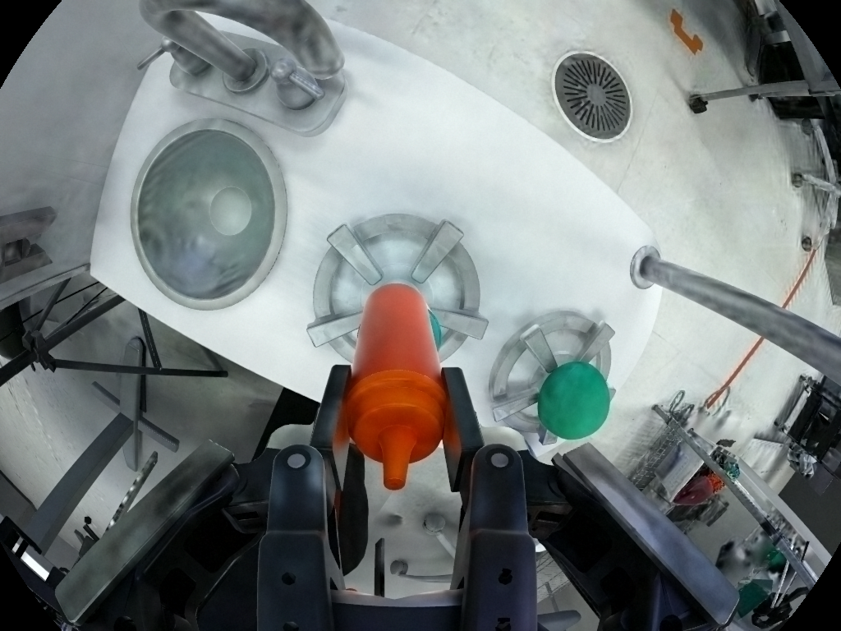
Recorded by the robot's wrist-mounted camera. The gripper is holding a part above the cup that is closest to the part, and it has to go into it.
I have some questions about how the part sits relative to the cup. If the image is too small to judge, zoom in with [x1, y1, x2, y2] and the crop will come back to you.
[220, 140, 610, 530]
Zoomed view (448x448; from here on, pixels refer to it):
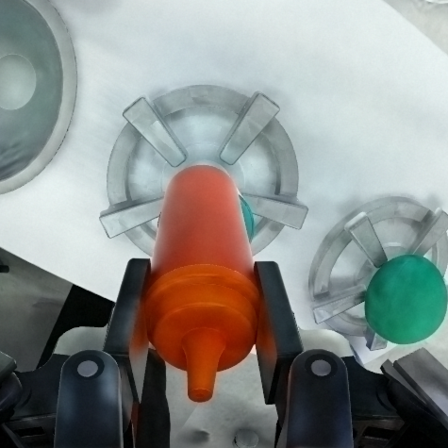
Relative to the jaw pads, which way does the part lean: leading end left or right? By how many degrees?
2 degrees left
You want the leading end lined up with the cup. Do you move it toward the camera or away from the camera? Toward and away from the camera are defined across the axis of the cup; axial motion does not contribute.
Away
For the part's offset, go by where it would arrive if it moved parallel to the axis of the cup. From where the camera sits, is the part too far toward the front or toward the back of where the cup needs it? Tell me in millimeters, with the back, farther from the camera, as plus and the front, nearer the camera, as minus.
-16.9 mm
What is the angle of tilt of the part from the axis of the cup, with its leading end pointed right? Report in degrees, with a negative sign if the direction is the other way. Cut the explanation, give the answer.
-1
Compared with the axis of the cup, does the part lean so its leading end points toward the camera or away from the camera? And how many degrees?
1 degree toward
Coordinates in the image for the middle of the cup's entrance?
[206, 229]
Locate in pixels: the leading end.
[201, 199]
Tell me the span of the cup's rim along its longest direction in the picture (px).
92
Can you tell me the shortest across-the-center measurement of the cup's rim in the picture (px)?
83
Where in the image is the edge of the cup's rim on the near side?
[203, 185]
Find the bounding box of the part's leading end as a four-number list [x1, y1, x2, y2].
[164, 164, 237, 232]
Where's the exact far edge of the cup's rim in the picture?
[209, 269]
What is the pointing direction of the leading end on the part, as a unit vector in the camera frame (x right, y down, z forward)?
[-0.10, -0.35, 0.93]
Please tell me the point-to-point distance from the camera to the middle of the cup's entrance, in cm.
18.7 cm
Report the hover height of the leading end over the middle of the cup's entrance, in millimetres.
2.2
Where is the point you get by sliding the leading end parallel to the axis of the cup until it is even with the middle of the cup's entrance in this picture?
[201, 197]
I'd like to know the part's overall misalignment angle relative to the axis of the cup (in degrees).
1
